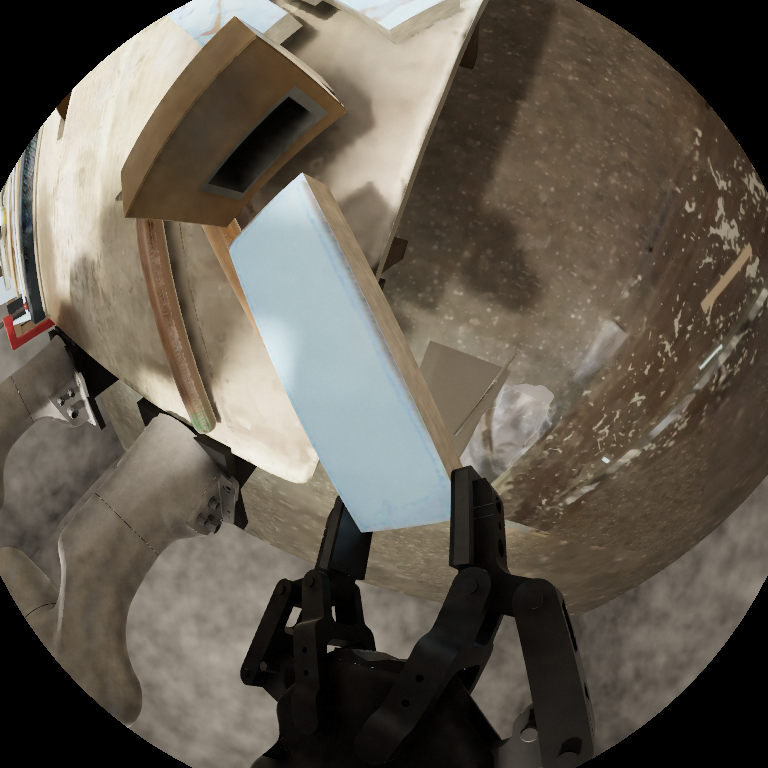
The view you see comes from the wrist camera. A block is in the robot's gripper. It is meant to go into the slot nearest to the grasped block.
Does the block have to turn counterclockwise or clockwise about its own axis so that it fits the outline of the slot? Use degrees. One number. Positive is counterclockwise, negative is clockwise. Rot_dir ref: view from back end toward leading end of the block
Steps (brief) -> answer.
Across its leading end, its midline runs from [242, 248] to [316, 179]
Matched to the slot, that would run from [241, 248] to [316, 179]
So it's rolled about 1° counterclockwise
Answer: -1

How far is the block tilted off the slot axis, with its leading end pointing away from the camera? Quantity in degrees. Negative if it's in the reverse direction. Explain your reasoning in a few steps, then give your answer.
Leading end at [275, 215]
50 mm back along its center line: [316, 309]
If it were straight, that would be at [322, 306]
The difference has a component of 0.4 px away from the camera
At about 0.68 px/mm, that's 0.4 / 0.68 = 0.6 mm
Its back end leans asin(0.6 / 50) = 1° that way, so its leading end points toward the camera
Answer: -1

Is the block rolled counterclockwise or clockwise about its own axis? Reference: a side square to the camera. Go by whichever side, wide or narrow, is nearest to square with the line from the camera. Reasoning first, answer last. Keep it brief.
Across its leading end, its midline runs from [242, 248] to [316, 179]
Square to the camera, that would run from [225, 240] to [327, 194]
So it's rolled about 33° counterclockwise
Answer: counterclockwise

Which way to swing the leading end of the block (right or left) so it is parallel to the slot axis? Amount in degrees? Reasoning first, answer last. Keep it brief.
Leading end at [275, 215]
50 mm back along its center line: [316, 309]
If it were straight, that would be at [322, 306]
The difference has a component of 6.3 px left
At about 2.51 px/mm, that's 6.3 / 2.51 = 2.5 mm
Its back end leans asin(2.5 / 50) = 3° that way, so its leading end points right
Answer: left, 3 deg

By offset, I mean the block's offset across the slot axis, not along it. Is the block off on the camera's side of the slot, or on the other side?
the other side

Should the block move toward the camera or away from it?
toward

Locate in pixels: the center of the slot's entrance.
[261, 148]

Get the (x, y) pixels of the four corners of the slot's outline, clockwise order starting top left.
[288, 96], [319, 119], [242, 192], [208, 183]

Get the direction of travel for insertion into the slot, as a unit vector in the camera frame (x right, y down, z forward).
[-0.47, -0.88, -0.05]

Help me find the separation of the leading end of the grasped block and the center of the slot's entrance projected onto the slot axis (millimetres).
32.4 mm

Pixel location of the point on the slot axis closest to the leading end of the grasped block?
[285, 191]

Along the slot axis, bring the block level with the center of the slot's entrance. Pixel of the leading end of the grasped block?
[253, 172]
